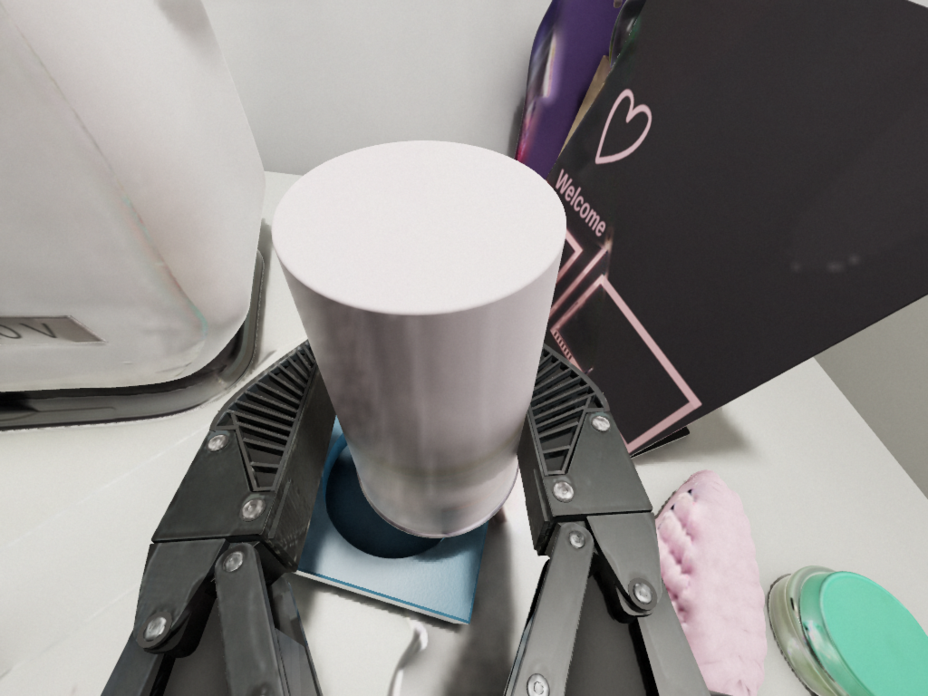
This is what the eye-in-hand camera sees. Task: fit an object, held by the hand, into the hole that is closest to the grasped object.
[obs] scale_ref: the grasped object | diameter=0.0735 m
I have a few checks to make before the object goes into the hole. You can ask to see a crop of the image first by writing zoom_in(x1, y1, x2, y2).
zoom_in(250, 156, 790, 696)
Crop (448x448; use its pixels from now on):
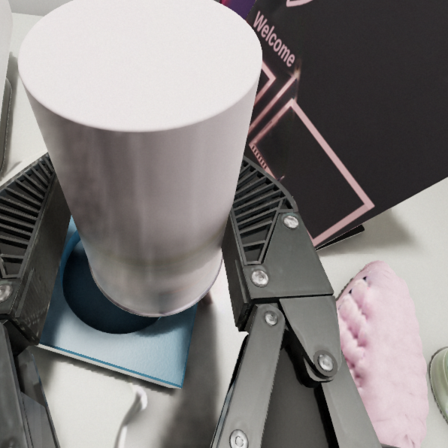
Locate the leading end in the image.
[156, 242]
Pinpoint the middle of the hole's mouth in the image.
[123, 264]
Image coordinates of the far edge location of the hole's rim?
[145, 213]
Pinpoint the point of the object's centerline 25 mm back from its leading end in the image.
[154, 222]
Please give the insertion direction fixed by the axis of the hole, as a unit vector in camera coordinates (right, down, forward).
[-0.23, 0.57, 0.78]
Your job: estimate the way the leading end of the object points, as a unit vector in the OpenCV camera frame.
[-0.02, 0.60, 0.80]
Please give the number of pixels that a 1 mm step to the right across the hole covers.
1.6
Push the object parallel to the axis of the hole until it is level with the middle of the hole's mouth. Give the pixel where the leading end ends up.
[146, 262]
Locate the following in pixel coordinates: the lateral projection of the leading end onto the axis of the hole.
[129, 243]
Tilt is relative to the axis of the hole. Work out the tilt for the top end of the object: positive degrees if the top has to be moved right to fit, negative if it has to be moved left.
+11.8°
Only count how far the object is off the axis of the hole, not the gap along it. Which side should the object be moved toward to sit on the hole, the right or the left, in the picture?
left
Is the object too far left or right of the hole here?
right
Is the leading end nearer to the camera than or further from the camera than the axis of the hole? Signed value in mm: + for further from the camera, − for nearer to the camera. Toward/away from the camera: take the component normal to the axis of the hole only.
6
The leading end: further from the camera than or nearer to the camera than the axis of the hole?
Further
